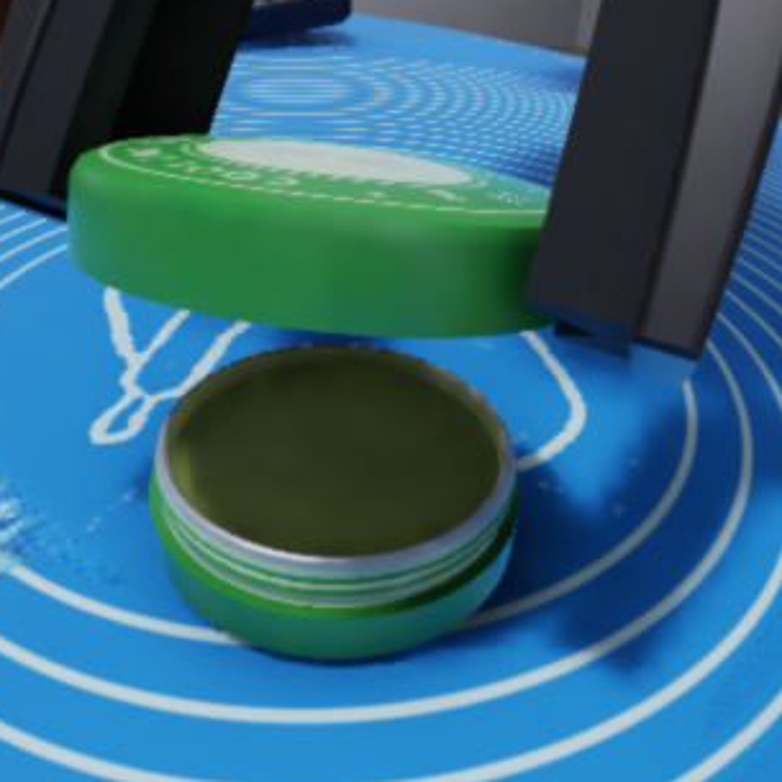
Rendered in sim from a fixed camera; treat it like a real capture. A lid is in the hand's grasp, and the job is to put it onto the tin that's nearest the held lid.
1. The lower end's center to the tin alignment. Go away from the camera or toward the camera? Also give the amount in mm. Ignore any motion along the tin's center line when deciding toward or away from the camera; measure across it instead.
away, 4.3 mm

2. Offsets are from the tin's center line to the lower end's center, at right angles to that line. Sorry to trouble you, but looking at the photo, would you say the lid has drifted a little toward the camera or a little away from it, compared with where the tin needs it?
toward

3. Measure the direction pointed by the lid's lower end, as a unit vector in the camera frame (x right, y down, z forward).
[-0.13, 0.87, 0.48]

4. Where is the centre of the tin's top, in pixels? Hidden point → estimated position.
[336, 433]

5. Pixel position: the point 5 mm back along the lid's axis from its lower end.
[329, 200]

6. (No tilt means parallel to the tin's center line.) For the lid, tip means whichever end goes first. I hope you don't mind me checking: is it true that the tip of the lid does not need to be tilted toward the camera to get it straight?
Yes

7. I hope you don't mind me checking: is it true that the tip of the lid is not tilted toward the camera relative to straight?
No

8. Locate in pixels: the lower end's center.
[323, 253]

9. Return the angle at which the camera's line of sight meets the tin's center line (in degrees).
53 degrees

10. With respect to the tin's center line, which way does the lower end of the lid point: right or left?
left

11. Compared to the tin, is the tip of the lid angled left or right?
Left.

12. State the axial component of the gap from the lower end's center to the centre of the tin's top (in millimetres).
24.0 mm

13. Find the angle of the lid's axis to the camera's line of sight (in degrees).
77 degrees

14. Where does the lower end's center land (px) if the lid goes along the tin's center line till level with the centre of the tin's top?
[320, 456]
